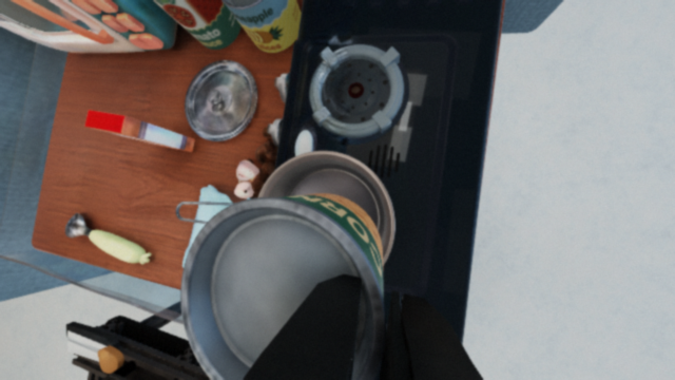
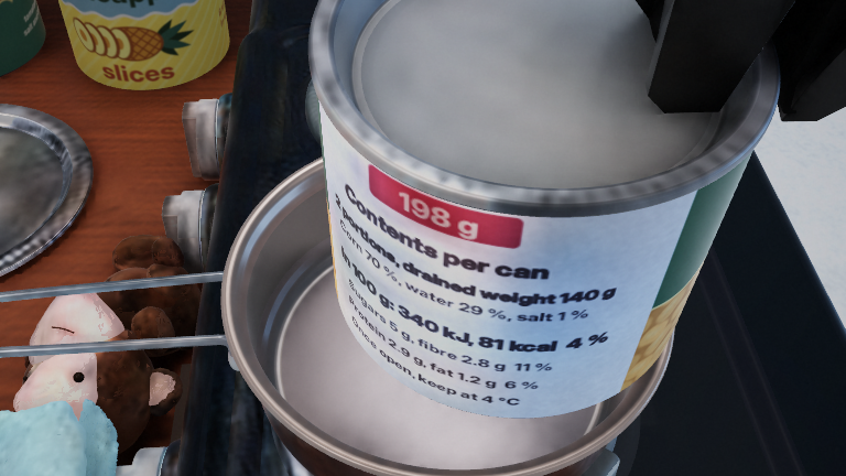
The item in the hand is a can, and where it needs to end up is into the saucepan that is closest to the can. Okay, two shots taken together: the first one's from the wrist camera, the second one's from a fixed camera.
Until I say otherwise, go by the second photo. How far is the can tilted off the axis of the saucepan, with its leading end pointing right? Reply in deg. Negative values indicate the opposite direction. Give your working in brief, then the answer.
Leading end at (506, 266)
50 mm back along its center line: (536, 62)
If it were straight, that would be at (543, 45)
The difference has a component of 5.8 px left
At about 6.71 px/mm, that's 5.8 / 6.71 = 0.9 mm
Its rear end leans asin(0.9 / 50) = 1° that way, so its leading end points right
=> 1
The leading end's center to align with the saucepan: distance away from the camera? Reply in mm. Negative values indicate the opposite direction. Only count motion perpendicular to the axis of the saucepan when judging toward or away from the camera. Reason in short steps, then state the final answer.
The second photo: leading end at (506, 266), saucepan at (450, 280)
The first photo: leading end at (323, 250), saucepan at (319, 223)
Let g be the gap along the axis, d the offset away from the second photo's camera, and s the offset to the right in the second photo
s ≈ 10.9 mm
In the second photo it looks 3.8 mm out along the axis: 0.66 g + 0.75 d - 0.03 s = 3.8
In the first photo it looks 4.2 mm out along the axis: 0.29 g - 0.67 d - 0.68 s = 4.2
Solving: g = 17.4 mm, d = -9.8 mm
=> 9.8
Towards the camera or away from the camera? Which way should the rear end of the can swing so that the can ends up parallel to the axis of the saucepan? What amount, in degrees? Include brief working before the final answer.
If it were straight, the can would be seen about 43° from end-on
It's seen about 38° from end-on
Its rear end leans 43 - 38 = 5° towards the camera, so its leading end points away from the camera
=> 5° away
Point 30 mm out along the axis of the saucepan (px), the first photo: (304, 230)
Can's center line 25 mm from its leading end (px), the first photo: (307, 268)
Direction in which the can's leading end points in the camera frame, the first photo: [0.22, -0.03, 0.98]
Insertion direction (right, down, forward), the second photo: [-0.04, 0.69, 0.72]
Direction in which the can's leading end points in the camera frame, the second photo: [-0.01, 0.63, 0.78]
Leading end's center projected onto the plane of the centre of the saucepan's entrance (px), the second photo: (496, 322)
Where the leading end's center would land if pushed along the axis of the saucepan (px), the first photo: (330, 243)
